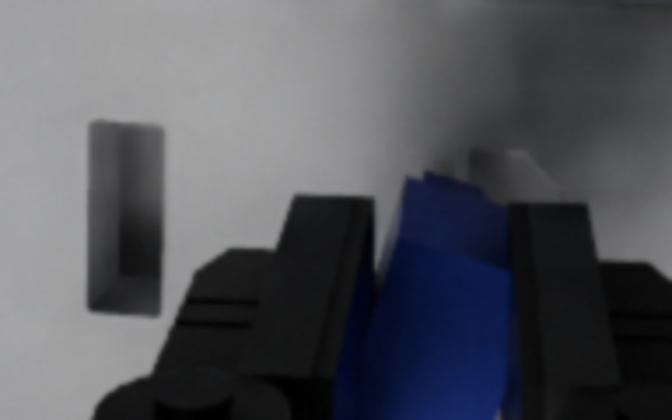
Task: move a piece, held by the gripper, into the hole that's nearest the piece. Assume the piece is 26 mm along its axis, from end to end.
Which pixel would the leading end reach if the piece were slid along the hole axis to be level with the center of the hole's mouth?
[442, 254]
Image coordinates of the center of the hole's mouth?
[505, 244]
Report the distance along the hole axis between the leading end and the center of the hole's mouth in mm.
2 mm
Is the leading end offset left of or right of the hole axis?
left
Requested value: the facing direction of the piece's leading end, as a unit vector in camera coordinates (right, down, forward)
[0.01, -0.14, 0.99]
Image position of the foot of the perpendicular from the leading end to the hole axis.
[503, 251]
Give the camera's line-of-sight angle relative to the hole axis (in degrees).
19
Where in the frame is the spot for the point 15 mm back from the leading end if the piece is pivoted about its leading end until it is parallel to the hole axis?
[417, 320]
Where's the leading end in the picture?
[439, 261]
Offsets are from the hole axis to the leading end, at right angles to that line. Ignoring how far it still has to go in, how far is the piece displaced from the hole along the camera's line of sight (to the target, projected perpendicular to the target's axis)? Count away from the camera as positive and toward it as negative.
+3 mm
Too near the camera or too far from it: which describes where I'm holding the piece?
Too far from it.
